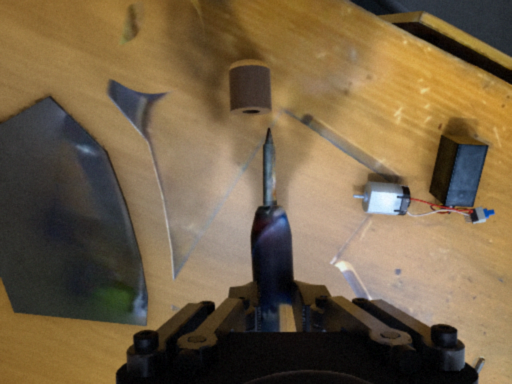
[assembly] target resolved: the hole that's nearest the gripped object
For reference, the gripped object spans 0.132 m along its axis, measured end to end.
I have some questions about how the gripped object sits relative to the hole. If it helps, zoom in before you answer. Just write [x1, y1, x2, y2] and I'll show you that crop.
[200, 90, 310, 200]
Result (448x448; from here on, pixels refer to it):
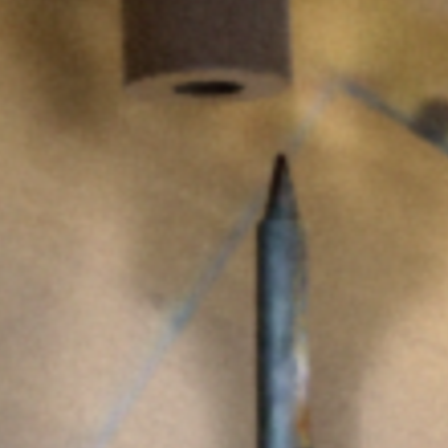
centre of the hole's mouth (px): [207, 88]
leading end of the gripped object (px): [280, 153]
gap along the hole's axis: 8.6 mm

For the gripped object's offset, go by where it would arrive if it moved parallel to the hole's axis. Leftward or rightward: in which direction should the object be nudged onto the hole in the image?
Leftward

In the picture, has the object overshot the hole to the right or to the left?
It has overshot to the right.

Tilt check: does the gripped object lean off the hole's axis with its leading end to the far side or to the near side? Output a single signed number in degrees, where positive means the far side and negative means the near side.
0

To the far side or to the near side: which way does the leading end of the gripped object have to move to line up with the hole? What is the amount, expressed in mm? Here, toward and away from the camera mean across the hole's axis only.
Unclear from this view: somewhere between 7.0 mm to the near side and 4.0 mm to the far side. A closer look or another angle would help.
